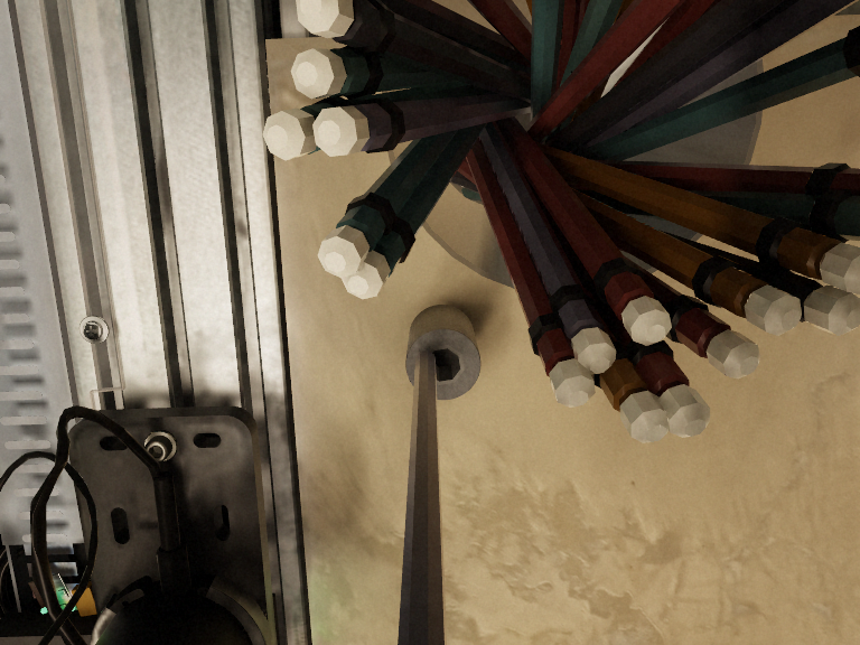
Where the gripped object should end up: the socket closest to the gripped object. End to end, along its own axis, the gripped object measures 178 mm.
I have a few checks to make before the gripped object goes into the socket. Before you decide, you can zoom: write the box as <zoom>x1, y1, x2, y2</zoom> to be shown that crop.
<zoom>360, 300, 480, 420</zoom>
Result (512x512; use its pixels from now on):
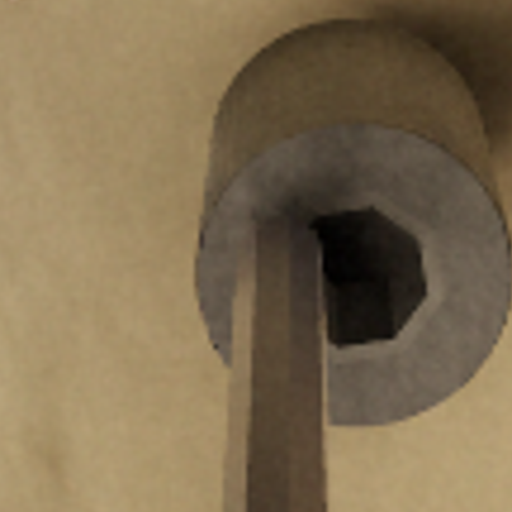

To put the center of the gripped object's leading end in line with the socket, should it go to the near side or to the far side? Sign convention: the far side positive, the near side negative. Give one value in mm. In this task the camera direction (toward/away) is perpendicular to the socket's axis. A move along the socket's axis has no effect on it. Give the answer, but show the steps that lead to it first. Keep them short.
Leading end at (280, 252), socket at (354, 278)
Gap along the axis ≈ 2.4 mm
Pushed straight in, it lands at (280, 244)
Its miss has a component of 35.0 px to the near side
Scale that way ≈ 11.54 px/mm
Offset = 35.0 / 11.54 = 3.0 mm
=> 3.0

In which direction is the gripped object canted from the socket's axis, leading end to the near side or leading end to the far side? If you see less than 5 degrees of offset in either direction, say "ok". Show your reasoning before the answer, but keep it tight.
Leading end at (280, 252)
50 mm back along its center line: (278, 464)
If it were straight, that would be at (274, 472)
The difference has a component of 7.4 px to the near side
At about 14.38 px/mm, that's 7.4 / 14.38 = 0.5 mm
Its back end leans asin(0.5 / 50) = 1° that way, so its leading end points to the far side
=> ok

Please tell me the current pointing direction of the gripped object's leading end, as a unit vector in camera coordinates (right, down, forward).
[0.00, -0.23, 0.97]

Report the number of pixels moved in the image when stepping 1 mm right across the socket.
11.9

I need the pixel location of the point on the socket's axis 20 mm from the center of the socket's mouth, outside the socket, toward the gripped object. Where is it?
(359, 355)

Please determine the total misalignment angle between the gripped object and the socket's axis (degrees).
1
